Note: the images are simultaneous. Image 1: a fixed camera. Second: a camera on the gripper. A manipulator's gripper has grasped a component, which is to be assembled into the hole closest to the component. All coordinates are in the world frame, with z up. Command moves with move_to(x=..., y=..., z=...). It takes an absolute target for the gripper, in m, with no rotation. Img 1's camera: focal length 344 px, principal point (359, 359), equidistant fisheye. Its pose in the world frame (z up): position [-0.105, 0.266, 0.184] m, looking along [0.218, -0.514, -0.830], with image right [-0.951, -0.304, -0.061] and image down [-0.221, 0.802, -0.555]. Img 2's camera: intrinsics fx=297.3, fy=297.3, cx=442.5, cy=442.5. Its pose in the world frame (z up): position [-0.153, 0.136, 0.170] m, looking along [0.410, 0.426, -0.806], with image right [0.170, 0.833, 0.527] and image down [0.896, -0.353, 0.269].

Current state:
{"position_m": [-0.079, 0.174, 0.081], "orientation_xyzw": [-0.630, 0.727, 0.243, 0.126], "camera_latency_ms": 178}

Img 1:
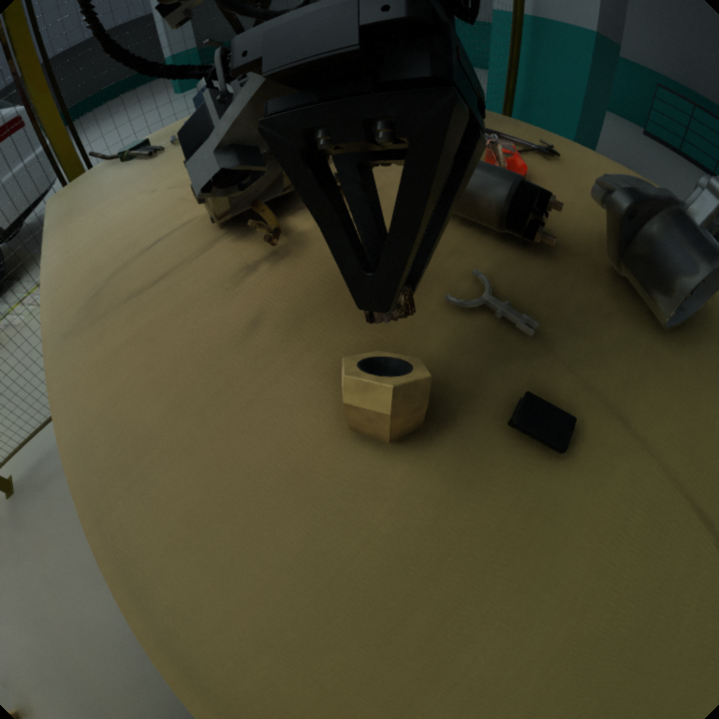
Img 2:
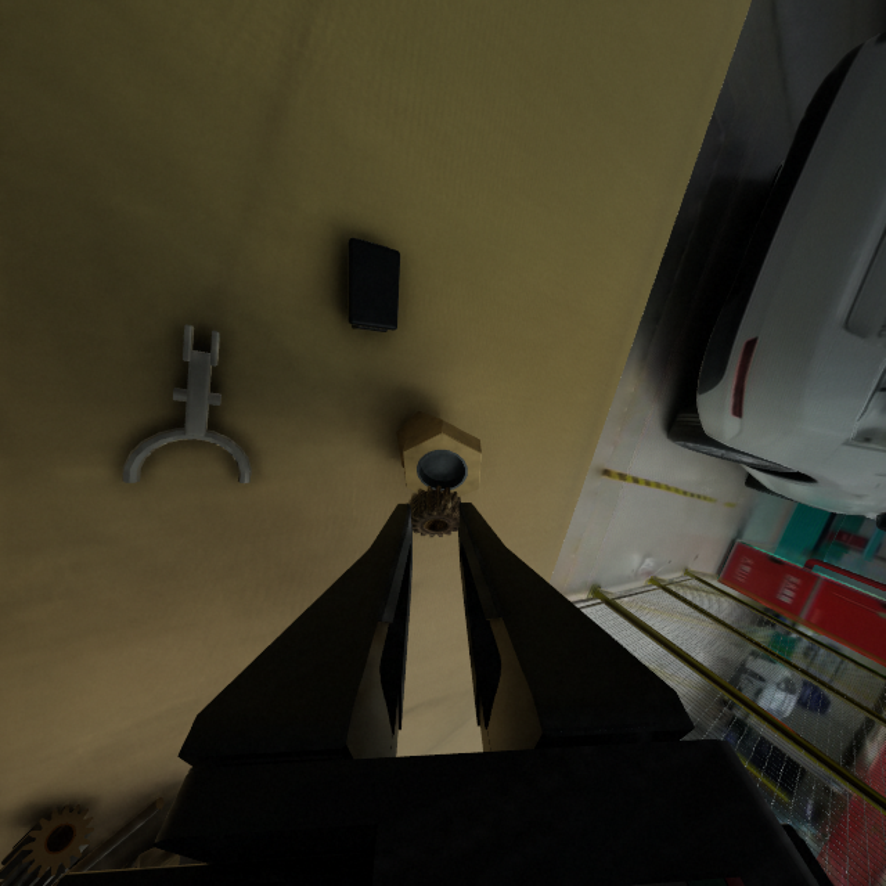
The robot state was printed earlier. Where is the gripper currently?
[-0.079, 0.174, 0.081]
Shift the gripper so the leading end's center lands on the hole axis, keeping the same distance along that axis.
move_to(x=-0.078, y=0.175, z=0.082)
